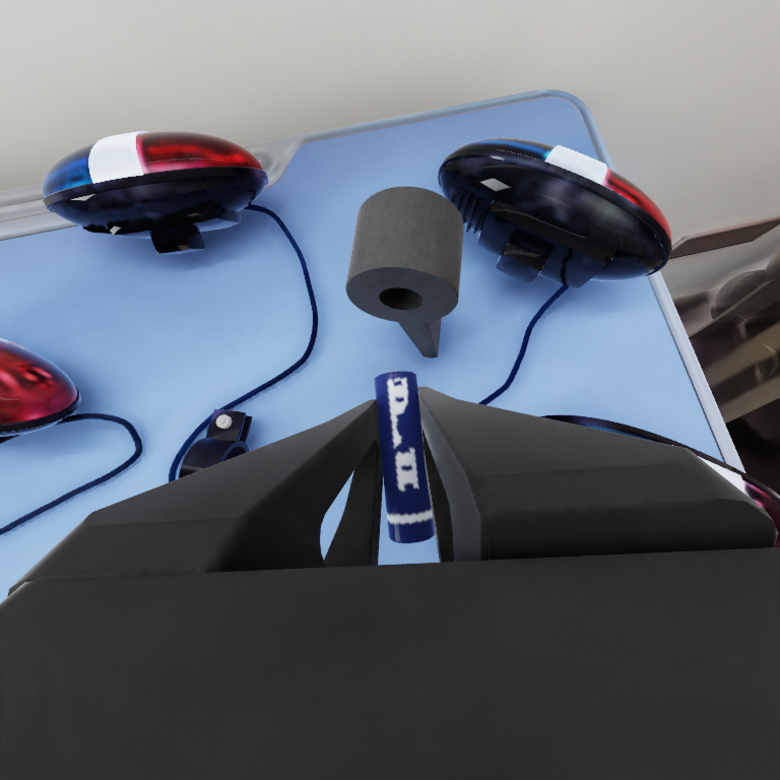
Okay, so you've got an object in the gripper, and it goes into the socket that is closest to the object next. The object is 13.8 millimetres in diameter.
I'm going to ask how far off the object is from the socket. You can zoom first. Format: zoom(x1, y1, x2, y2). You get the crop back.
zoom(200, 270, 480, 550)
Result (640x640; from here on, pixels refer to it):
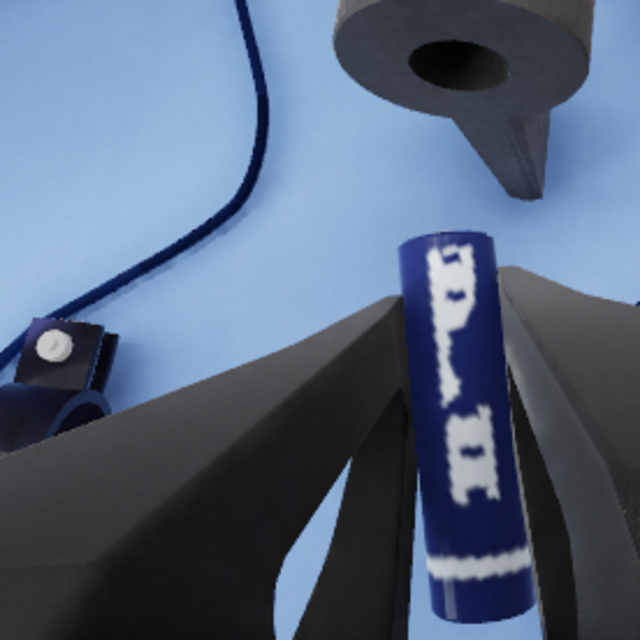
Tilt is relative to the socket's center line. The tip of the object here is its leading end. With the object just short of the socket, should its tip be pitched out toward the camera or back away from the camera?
Back away from the camera
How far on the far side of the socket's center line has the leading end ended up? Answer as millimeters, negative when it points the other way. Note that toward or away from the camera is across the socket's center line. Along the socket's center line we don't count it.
0.8
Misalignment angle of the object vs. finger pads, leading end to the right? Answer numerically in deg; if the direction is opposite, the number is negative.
-1
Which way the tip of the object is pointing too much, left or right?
It points too much to the left.
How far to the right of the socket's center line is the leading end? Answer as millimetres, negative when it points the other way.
0.8
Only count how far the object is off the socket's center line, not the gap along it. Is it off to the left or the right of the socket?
right
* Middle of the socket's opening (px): (459, 67)
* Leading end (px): (444, 234)
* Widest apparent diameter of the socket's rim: 102 px
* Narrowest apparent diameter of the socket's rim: 49 px
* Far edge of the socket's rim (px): (456, 90)
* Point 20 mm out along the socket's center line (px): (443, 195)
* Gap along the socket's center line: 25.5 mm
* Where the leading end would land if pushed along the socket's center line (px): (463, 70)
